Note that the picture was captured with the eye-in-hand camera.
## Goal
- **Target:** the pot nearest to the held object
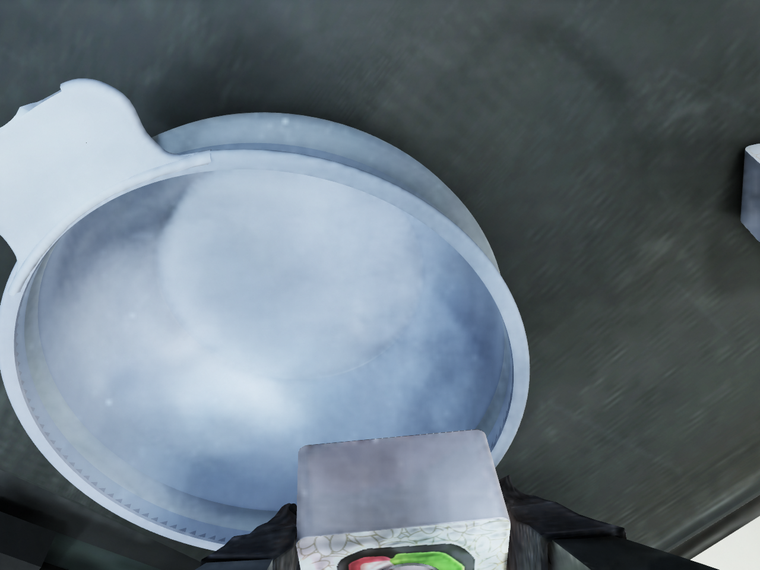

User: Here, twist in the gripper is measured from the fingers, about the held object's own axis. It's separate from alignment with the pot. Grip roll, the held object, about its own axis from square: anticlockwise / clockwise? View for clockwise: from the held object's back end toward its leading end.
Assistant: anticlockwise

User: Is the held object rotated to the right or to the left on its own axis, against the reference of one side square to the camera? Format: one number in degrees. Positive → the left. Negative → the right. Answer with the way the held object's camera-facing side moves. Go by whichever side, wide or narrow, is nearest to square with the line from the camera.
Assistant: -3

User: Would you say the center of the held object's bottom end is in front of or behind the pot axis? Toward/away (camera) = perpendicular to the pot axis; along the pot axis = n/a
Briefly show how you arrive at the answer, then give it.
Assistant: Leading end at (394, 494), pot at (269, 397)
Gap along the axis ≈ 17.5 mm
Pushed straight in, it lands at (392, 435)
Its miss has a component of 30.8 px away from the viewer
Scale that way ≈ 3.04 px/mm
Offset = 30.8 / 3.04 = 10.1 mm
Answer: behind

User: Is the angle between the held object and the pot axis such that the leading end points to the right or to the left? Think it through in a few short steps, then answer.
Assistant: Leading end at (394, 494)
10 mm back along its center line: (399, 533)
If it were straight, that would be at (396, 533)
The difference has a component of 3.6 px to the right
At about 4.79 px/mm, that's 3.6 / 4.79 = 0.8 mm
Its back end leans asin(0.8 / 10) = 5° that way, so its leading end points to the left
Answer: left

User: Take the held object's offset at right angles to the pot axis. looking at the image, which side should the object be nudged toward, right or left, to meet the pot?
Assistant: left
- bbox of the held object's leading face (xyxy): [296, 426, 485, 554]
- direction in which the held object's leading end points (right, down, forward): [-0.08, -0.56, 0.83]
